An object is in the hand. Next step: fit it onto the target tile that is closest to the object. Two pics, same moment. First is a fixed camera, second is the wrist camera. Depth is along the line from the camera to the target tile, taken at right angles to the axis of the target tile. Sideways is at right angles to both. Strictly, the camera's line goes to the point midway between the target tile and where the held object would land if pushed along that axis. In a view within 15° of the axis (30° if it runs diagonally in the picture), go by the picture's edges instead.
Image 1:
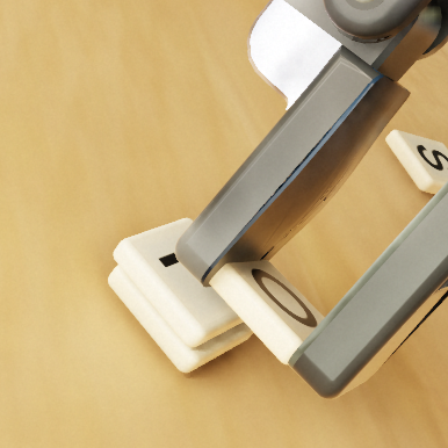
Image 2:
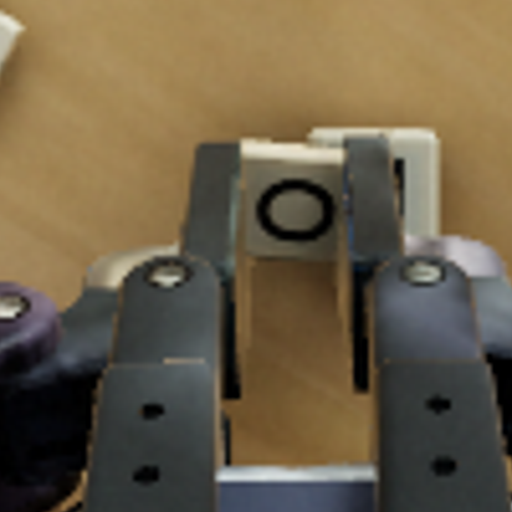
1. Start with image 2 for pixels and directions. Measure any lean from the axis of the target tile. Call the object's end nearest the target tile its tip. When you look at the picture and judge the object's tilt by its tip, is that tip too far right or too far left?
The tip is too far left.
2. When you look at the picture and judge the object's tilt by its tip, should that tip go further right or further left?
The tip should go further right.
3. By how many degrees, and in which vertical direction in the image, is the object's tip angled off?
16° up
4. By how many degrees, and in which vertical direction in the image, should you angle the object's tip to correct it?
16° down
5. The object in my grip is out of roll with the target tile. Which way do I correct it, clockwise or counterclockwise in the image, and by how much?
Counterclockwise, by 8°.
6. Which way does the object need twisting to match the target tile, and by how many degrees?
Counterclockwise, 8°
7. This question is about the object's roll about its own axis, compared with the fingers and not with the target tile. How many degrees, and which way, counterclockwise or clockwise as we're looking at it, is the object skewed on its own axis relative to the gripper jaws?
7 degrees clockwise
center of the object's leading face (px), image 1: x=266, y=318
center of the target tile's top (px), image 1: x=196, y=269
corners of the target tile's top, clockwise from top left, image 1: x=119, y=237, x=190, y=212, x=270, y=301, x=203, y=336
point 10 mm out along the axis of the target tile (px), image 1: x=232, y=226
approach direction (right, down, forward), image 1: [-0.44, 0.72, 0.53]
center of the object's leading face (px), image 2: x=295, y=197
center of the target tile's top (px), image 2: x=377, y=193
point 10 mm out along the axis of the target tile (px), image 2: x=376, y=208
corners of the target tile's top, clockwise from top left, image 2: x=315, y=134, x=438, y=133, x=437, y=253, x=317, y=252
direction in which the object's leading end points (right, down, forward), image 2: [0.02, -0.53, 0.85]
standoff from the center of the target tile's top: 3.8 mm
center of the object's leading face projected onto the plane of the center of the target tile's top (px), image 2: x=297, y=192
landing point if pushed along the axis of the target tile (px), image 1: x=251, y=334
